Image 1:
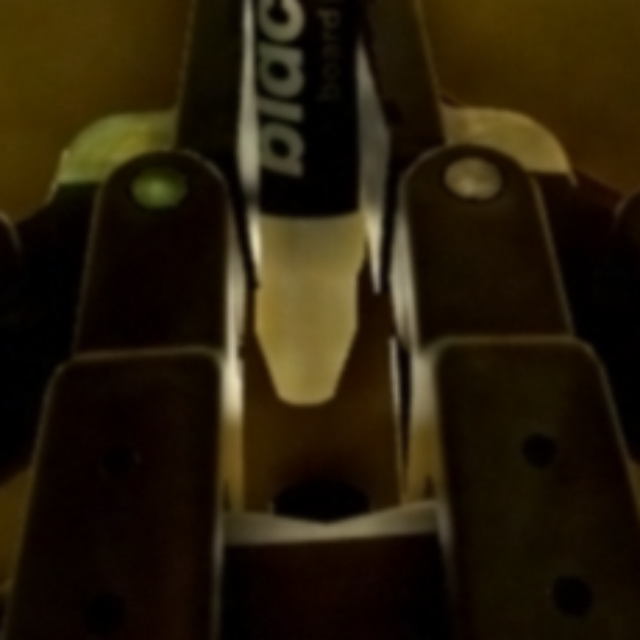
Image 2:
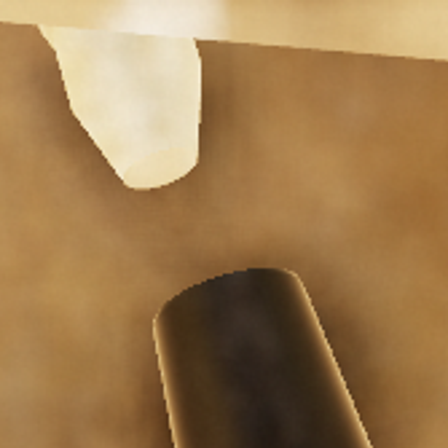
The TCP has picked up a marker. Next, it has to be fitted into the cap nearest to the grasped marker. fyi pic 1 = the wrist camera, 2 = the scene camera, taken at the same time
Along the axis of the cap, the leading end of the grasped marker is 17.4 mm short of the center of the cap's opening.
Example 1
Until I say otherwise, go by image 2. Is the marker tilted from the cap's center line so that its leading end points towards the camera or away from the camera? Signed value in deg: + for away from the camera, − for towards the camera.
0

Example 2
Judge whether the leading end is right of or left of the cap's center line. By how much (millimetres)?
2.6 mm left

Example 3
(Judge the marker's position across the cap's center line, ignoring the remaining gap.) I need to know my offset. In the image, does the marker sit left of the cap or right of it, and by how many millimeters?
Left of it, 2.6 mm

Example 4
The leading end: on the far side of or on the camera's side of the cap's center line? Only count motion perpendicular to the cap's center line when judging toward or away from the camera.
Far side

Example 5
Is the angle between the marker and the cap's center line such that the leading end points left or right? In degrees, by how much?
0°

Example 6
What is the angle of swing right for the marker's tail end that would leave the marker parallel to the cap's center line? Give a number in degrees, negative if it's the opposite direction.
0

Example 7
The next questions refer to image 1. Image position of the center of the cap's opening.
(321, 506)

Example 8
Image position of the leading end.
(305, 392)

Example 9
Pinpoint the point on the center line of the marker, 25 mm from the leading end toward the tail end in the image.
(305, 227)

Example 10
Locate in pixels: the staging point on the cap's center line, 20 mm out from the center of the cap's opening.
(322, 380)

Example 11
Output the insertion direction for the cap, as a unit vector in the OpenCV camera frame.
[-0.01, 0.98, 0.18]

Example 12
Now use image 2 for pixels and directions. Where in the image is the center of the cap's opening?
(226, 304)

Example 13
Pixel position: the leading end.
(159, 168)

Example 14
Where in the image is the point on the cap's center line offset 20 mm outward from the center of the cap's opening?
(175, 132)

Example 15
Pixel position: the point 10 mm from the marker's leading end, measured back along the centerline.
(136, 87)

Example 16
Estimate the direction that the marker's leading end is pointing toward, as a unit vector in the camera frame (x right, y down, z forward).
[0.22, 0.94, -0.27]

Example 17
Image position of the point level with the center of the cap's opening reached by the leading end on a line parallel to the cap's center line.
(203, 317)

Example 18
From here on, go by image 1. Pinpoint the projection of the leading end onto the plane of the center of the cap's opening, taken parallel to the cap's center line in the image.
(305, 500)

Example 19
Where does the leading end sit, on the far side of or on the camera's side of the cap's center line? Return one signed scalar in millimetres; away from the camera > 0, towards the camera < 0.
1.8

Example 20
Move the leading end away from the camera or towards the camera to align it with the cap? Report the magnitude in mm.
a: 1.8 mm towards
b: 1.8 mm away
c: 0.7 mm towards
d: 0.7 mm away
a
